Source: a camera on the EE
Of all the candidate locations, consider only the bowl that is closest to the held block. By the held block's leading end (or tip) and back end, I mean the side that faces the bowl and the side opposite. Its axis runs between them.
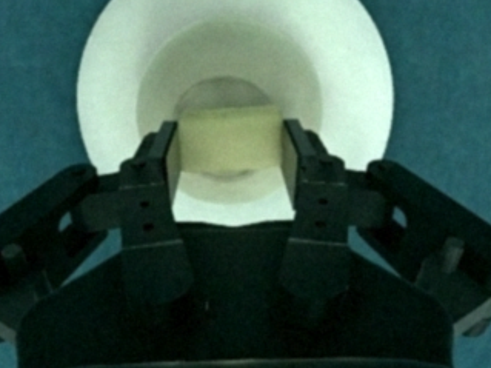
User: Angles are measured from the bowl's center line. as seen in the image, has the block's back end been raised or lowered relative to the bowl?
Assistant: it's been lowered.
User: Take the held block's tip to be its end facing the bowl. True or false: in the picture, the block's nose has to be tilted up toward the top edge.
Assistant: False
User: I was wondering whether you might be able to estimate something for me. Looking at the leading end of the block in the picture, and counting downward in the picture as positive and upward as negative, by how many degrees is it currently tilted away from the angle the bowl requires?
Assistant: -5°
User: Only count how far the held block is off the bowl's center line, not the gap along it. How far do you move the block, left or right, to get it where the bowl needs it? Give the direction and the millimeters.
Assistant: 3.7 mm left
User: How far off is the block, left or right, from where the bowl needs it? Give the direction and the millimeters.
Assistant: 3.7 mm right
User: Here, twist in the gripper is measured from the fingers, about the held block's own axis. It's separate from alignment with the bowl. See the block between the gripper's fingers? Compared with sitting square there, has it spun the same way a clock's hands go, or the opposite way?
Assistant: It has spun the opposite way to a clock's hands, by 3°.
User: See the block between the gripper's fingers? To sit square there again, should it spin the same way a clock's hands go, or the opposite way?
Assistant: It should spin the same way as a clock's hands, by 3°.
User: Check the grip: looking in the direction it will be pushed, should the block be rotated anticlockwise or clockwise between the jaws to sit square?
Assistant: It should be rotated clockwise between the jaws.
